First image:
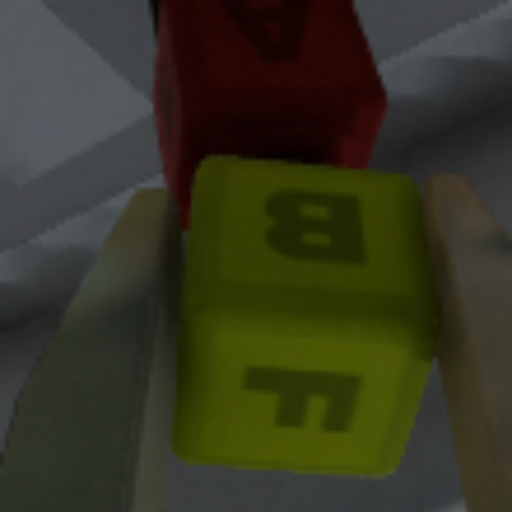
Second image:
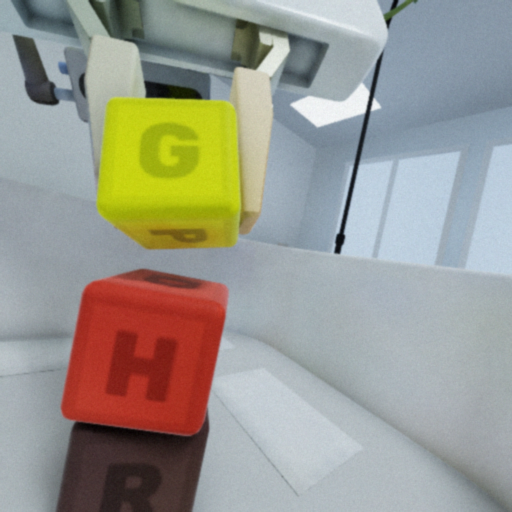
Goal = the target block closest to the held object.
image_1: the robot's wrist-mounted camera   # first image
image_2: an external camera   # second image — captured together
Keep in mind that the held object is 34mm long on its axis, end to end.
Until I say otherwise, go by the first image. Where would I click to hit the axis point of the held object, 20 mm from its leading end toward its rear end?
(298, 330)
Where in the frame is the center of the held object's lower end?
(295, 243)
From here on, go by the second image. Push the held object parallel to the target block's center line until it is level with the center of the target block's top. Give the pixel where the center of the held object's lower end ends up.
(173, 281)
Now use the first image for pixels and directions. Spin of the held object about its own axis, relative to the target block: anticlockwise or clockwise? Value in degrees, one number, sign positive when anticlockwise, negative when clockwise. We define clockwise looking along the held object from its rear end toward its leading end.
-0.4
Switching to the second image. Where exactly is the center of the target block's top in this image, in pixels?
(173, 282)
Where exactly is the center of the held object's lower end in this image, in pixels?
(182, 236)
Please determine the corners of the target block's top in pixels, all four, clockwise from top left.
(85, 279), (140, 266), (228, 283), (223, 305)
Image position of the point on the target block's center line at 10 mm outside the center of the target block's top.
(180, 249)
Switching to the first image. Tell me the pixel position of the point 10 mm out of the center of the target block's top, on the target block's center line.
(291, 224)
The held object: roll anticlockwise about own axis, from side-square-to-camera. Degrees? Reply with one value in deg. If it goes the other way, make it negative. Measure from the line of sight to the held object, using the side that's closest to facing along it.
-9.1
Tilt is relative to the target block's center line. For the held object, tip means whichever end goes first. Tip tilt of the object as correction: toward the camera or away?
As correction, the tip should be tilted 19.4° toward the camera.
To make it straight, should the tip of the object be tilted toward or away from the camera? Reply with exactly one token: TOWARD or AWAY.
TOWARD
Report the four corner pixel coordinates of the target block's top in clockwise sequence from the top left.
(193, 117), (390, 106), (350, 224), (178, 238)
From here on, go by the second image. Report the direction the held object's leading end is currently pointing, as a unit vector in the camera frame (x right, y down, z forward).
[0.06, 0.97, -0.22]
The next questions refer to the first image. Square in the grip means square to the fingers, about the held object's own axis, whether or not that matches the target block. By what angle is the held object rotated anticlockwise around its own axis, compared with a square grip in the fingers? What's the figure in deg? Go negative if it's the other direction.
-9.6
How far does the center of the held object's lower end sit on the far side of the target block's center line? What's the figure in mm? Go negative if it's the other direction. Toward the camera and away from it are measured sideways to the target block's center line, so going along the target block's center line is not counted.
0
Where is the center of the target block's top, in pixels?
(279, 176)
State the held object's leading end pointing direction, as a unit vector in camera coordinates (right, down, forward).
[-0.01, -0.50, 0.86]
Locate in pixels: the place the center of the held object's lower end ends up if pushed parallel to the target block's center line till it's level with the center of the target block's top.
(278, 176)
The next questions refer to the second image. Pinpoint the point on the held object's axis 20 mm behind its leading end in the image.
(182, 176)
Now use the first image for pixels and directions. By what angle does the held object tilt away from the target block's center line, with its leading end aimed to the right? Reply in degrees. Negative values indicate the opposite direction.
8.1
